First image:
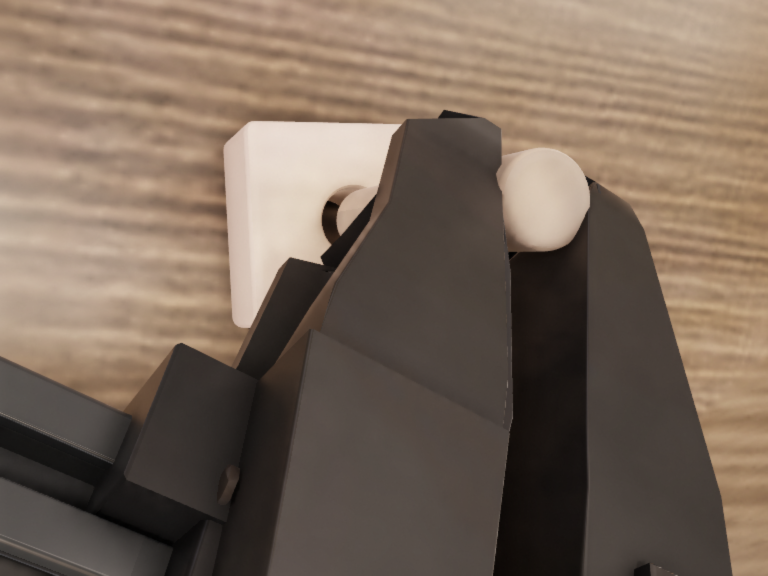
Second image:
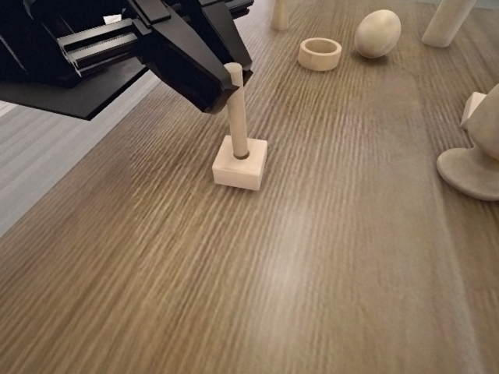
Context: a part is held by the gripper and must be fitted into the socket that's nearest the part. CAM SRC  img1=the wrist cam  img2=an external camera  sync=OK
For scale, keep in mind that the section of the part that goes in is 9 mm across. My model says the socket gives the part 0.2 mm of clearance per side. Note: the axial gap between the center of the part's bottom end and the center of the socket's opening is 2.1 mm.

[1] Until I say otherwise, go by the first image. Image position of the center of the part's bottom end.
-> [367, 221]
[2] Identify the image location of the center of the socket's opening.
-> [356, 220]
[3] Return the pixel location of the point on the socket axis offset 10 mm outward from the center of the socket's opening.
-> [382, 212]
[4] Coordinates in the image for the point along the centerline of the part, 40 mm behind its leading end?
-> [496, 199]
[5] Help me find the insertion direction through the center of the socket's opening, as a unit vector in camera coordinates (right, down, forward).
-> [-0.37, 0.03, 0.93]
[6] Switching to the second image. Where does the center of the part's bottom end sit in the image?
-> [240, 151]
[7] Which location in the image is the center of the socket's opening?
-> [241, 153]
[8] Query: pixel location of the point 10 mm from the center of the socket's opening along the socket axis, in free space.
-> [241, 140]
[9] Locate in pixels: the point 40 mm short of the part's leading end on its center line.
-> [235, 87]
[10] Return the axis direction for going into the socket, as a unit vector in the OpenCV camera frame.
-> [0.00, 0.61, 0.80]
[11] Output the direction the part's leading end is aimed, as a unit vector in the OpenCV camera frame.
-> [0.04, 0.65, 0.76]
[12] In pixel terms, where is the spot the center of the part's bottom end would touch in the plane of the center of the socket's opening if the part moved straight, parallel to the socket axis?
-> [240, 154]
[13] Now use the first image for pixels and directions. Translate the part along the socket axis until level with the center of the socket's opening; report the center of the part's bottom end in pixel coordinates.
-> [361, 222]
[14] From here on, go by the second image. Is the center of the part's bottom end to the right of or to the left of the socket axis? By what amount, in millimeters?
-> 0 mm
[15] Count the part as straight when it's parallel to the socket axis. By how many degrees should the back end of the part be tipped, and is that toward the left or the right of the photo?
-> 2°, toward the right.
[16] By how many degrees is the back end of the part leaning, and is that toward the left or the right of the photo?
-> 2°, toward the left.
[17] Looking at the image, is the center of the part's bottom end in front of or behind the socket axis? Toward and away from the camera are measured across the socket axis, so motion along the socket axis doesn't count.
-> In front
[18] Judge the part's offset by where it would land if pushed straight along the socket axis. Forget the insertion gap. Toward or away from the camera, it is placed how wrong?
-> Too much toward the camera
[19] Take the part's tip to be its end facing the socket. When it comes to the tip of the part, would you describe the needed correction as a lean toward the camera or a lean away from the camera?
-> Away
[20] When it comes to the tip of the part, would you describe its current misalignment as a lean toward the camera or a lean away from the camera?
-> Toward
